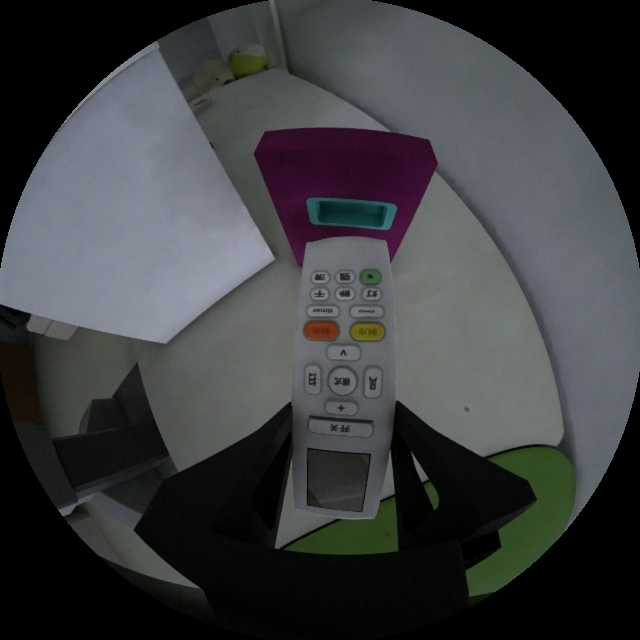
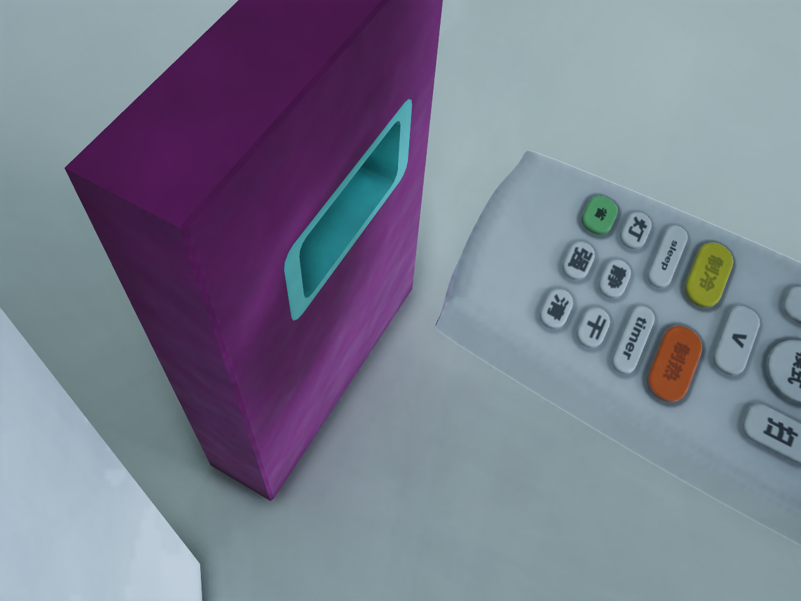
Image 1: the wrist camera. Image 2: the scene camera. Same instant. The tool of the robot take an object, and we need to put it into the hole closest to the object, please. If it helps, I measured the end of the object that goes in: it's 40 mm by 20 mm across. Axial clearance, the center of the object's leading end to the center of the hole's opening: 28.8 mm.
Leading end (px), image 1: (347, 242)
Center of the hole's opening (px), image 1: (351, 214)
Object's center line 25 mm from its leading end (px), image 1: (347, 291)
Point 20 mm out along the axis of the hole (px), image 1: (349, 241)
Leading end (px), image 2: (471, 234)
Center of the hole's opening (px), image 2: (353, 209)
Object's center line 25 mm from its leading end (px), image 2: (582, 291)
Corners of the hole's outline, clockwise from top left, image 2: (401, 115), (397, 178), (304, 303), (298, 247)
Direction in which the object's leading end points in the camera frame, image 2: [-0.89, -0.46, 0.07]
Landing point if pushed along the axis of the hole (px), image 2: (349, 176)
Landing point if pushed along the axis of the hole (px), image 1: (349, 200)

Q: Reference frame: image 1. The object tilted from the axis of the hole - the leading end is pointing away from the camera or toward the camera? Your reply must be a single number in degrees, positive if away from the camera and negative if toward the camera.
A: -8

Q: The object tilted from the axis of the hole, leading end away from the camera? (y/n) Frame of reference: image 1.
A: No

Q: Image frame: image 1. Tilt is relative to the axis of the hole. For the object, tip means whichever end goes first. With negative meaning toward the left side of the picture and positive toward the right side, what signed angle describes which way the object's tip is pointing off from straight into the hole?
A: -4°

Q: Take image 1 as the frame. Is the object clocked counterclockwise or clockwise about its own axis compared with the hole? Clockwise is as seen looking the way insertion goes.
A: Counterclockwise

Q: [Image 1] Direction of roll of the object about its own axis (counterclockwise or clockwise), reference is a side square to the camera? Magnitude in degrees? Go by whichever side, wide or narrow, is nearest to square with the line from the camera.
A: Counterclockwise, 5°

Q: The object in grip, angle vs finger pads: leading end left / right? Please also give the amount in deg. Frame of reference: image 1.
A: 0°

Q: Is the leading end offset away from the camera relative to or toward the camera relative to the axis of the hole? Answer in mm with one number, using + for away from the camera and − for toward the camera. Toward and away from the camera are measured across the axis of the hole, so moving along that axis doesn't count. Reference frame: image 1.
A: -12.6

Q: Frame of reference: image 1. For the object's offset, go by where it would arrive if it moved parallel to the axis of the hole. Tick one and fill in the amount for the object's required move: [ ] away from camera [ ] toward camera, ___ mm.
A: Away from camera, 12.6 mm

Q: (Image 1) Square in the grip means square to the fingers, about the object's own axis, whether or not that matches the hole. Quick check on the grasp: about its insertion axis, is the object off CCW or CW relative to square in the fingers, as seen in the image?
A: CCW

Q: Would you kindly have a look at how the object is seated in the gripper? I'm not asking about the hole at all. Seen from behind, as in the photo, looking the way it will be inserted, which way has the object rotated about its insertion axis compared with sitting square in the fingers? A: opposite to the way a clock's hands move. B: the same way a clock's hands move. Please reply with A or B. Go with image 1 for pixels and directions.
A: A

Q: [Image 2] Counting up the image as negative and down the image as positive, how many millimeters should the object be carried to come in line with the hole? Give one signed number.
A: +6.0 mm

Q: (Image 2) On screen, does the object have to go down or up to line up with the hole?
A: Down

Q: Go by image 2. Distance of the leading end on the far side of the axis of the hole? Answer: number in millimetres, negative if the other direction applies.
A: -11.1
